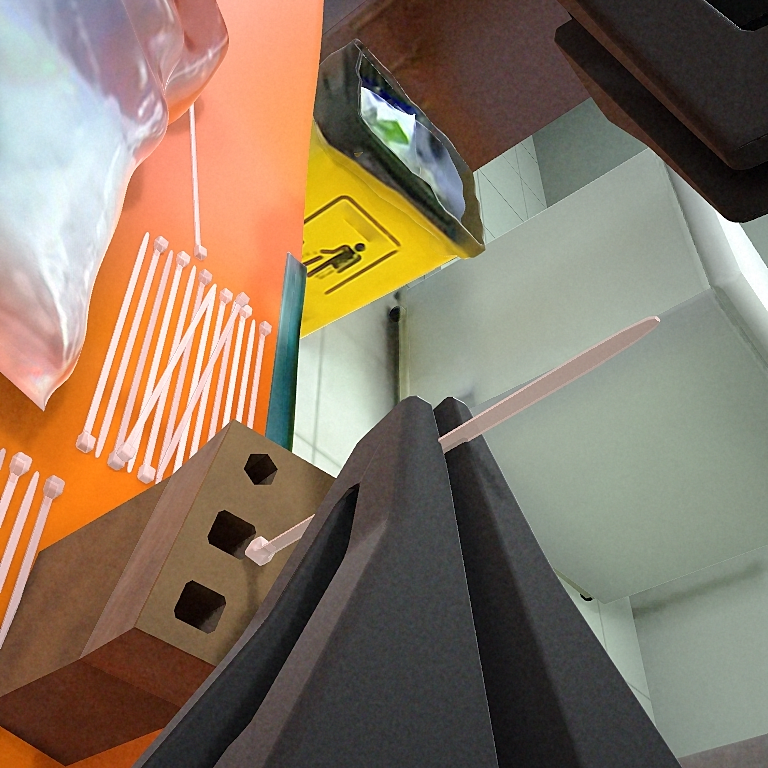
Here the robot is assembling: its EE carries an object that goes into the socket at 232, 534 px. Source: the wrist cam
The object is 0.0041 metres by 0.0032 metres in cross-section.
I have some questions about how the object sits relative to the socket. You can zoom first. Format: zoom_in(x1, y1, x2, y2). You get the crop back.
zoom_in(210, 460, 380, 630)
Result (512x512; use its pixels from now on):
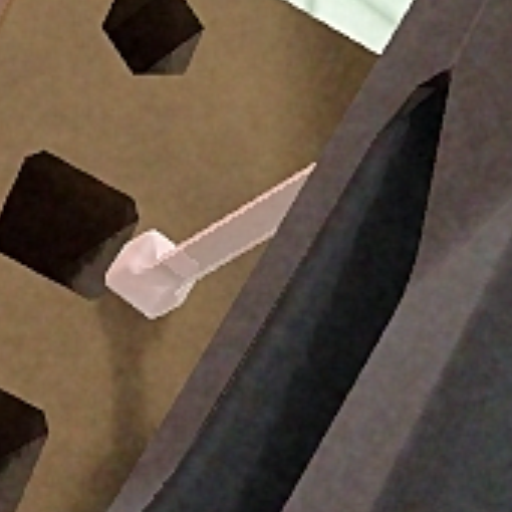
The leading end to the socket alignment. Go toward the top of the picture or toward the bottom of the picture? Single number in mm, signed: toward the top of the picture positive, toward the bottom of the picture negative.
3
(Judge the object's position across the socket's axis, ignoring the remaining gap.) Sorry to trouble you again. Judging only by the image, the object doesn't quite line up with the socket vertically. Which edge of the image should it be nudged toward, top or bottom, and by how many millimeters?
Top, 3 mm
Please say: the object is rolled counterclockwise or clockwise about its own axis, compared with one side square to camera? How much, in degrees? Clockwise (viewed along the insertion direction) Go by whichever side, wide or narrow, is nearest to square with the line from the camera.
24.7 deg counterclockwise
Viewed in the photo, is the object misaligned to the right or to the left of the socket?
Right
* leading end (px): (138, 283)
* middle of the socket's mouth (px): (66, 224)
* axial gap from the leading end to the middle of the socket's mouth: 1 mm
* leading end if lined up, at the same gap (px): (73, 220)
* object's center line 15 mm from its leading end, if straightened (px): (247, 218)
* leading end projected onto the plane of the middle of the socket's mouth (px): (131, 286)
